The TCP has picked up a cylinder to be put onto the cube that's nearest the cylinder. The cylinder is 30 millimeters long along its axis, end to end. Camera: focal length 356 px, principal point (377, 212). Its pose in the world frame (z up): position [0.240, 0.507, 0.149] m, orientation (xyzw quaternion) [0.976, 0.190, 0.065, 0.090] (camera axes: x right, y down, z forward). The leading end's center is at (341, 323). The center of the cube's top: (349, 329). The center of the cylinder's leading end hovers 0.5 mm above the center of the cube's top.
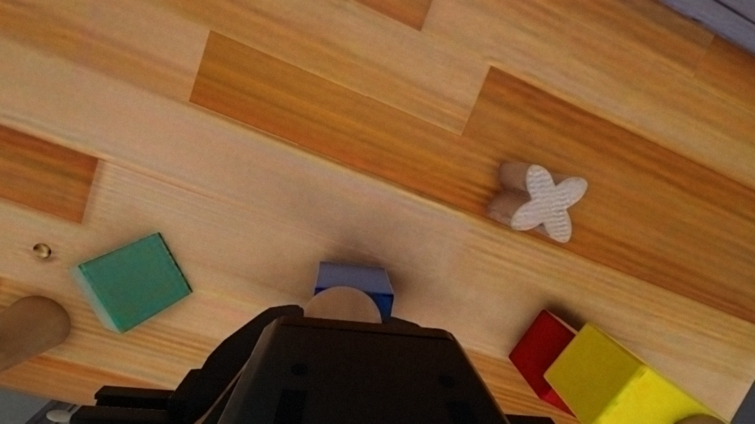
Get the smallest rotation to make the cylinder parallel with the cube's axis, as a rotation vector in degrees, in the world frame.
[1, 1, 0]

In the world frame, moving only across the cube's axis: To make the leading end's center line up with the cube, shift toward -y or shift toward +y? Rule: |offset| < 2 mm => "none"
none

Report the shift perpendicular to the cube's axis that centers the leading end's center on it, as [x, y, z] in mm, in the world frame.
[3.9, -1.5, 0.0]

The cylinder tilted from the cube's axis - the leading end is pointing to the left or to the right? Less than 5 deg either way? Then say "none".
none

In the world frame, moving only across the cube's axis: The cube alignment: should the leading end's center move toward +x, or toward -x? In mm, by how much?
+x, 3.9 mm

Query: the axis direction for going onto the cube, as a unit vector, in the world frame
[0.00, 0.00, -1.00]

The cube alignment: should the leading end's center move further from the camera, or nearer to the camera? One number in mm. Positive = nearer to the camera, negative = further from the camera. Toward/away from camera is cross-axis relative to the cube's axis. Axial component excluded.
-2.8

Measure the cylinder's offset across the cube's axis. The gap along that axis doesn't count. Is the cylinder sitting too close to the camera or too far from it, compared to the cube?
Too close
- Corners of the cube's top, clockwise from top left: (313, 286), (395, 294), (382, 369), (305, 363)
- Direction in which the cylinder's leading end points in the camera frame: [-0.08, -0.18, 0.98]
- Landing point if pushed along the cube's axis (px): (341, 322)
